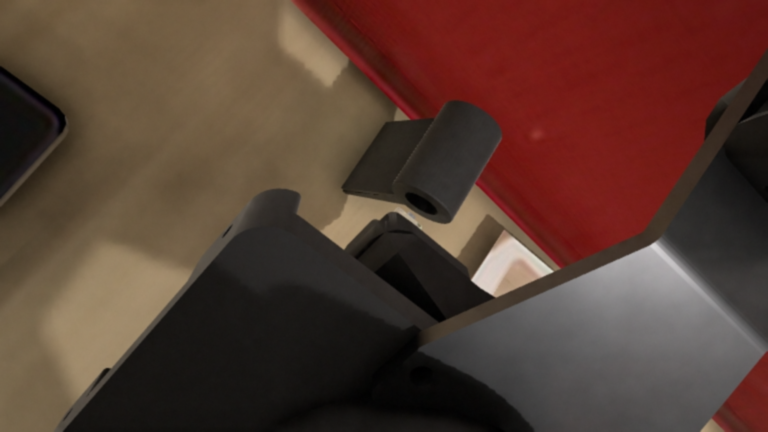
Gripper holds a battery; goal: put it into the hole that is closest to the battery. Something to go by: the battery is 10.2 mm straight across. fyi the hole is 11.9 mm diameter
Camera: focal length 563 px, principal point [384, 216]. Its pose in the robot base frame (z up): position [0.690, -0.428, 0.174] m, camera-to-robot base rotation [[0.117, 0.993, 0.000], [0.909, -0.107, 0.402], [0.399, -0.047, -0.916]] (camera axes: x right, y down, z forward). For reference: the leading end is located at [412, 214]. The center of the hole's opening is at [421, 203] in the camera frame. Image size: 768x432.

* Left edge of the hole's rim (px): [404, 193]
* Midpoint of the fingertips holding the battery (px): [378, 246]
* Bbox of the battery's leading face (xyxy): [400, 204, 424, 224]
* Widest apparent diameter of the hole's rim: 38 px
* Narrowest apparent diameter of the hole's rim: 12 px
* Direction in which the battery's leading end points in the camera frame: [0.64, -0.77, -0.04]
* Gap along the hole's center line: 3 mm
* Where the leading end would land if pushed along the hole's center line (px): [418, 205]

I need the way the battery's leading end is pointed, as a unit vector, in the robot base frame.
[-0.69, 0.64, 0.33]

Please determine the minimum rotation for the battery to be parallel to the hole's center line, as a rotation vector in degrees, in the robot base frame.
[-13, -14, 1]

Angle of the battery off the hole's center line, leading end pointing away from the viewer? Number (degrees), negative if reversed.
-18

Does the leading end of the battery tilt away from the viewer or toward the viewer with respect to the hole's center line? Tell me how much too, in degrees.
Toward, 18 deg

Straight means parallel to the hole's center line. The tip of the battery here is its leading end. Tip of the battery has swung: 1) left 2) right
2

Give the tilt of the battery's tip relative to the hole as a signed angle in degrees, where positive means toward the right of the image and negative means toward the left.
+8°

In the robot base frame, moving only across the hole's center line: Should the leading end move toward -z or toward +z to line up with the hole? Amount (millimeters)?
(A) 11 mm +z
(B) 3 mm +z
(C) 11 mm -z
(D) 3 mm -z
B

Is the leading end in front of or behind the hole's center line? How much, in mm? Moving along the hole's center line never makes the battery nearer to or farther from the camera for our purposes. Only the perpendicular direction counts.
Behind, 3 mm
